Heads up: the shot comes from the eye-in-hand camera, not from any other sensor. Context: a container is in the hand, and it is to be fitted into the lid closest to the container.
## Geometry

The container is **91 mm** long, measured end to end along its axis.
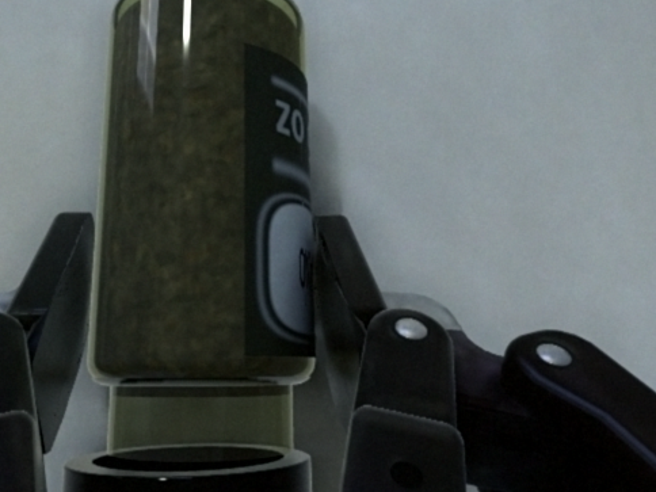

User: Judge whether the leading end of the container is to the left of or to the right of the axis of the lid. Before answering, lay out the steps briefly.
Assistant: Leading end at (201, 449), lid at (189, 457)
Gap along the axis ≈ 1.1 mm
Pushed straight in, it lands at (201, 455)
Its miss has a component of 11.6 px right
Scale that way ≈ 5.41 px/mm
Offset = 11.6 / 5.41 = 2.1 mm
Answer: right
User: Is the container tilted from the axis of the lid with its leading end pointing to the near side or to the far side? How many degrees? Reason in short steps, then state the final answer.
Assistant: If it were straight, the container would be seen about 84° from end-on
It's seen about 84° from end-on
Its back end leans 84 - 84 = 0°
Answer: 0°
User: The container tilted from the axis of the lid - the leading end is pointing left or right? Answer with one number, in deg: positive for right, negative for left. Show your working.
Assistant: Leading end at (201, 449)
50 mm back along its center line: (205, 193)
If it were straight, that would be at (202, 193)
The difference has a component of 2.9 px right
At about 4.8 px/mm, that's 2.9 / 4.8 = 0.6 mm
Its back end leans asin(0.6 / 50) = 1° that way, so its leading end points left
Answer: -1
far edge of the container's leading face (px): (200, 439)
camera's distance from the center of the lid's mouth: 12.4 cm
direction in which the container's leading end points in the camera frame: [0.01, 0.96, -0.26]
